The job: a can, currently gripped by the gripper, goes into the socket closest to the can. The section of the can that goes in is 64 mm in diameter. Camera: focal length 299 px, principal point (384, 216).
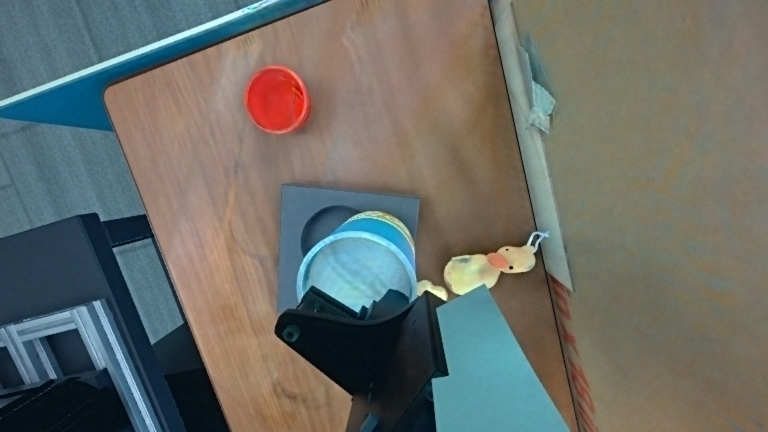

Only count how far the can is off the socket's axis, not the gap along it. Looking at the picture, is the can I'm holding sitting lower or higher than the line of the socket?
lower
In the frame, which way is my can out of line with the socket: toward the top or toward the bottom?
bottom
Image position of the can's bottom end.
(373, 251)
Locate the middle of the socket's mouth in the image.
(340, 245)
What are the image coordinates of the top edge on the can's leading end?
(373, 211)
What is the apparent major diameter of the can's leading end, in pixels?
81 px
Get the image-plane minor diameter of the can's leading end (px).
77 px
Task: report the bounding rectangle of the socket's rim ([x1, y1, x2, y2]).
[300, 205, 380, 284]
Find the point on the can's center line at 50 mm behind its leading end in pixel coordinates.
(364, 273)
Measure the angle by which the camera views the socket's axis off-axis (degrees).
20°
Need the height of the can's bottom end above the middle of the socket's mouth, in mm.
1 mm
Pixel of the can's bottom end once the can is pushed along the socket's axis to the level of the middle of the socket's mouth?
(374, 250)
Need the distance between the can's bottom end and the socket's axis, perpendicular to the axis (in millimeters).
27 mm
